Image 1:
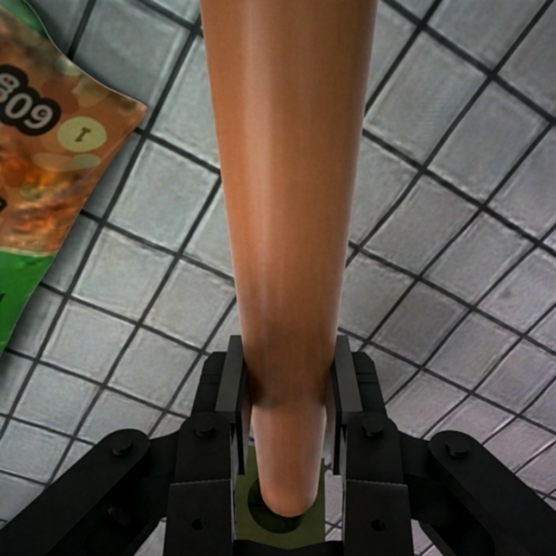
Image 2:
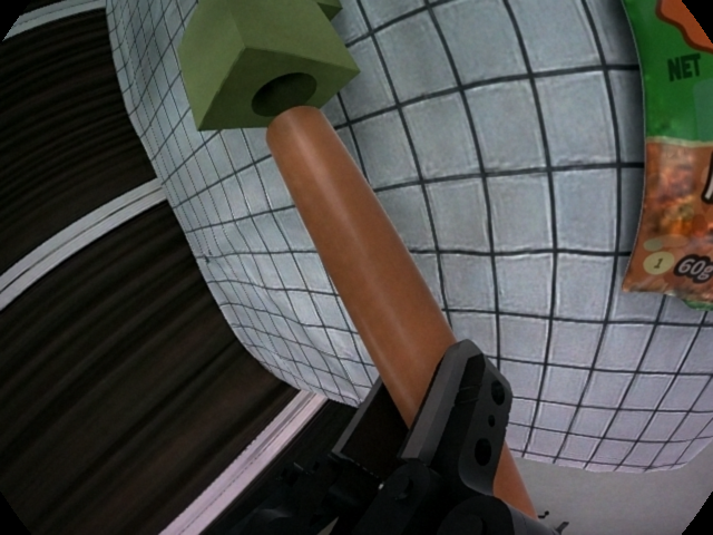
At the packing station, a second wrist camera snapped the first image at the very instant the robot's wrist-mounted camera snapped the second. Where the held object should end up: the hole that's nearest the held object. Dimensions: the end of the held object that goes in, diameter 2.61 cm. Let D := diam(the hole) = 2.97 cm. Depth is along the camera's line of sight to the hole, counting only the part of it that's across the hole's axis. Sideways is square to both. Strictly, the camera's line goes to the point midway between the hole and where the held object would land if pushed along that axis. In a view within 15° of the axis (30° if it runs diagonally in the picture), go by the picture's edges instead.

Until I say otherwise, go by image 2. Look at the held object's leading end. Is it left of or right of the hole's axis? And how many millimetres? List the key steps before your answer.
Leading end at [295, 129], hole at [284, 95]
Gap along the axis ≈ 17.5 mm
Pushed straight in, it lands at [281, 97]
Its miss has a component of 3.8 px left
Scale that way ≈ 2.36 px/mm
Offset = 3.8 / 2.36 = 1.6 mm
Answer: 1.6 mm left

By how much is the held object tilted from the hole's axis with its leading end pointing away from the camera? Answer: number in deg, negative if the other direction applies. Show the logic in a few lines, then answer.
If it were straight, the held object would be seen about 63° from end-on
It's seen about 47° from end-on
Its rear end leans 63 - 47 = 16° closer to the camera, so its leading end points farther from the camera
Answer: 16
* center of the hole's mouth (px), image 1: [277, 502]
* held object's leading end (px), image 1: [289, 487]
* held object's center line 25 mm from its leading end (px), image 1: [289, 468]
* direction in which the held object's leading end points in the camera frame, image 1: [0.01, 0.63, 0.78]
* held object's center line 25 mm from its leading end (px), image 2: [319, 173]
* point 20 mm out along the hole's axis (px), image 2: [301, 132]
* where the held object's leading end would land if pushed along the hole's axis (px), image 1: [280, 504]

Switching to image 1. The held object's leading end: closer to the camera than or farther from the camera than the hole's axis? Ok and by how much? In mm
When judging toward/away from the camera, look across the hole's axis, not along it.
0.3 mm closer

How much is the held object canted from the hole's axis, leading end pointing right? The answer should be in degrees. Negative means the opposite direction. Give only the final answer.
9

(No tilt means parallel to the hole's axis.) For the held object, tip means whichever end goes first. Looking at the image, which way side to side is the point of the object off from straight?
Right
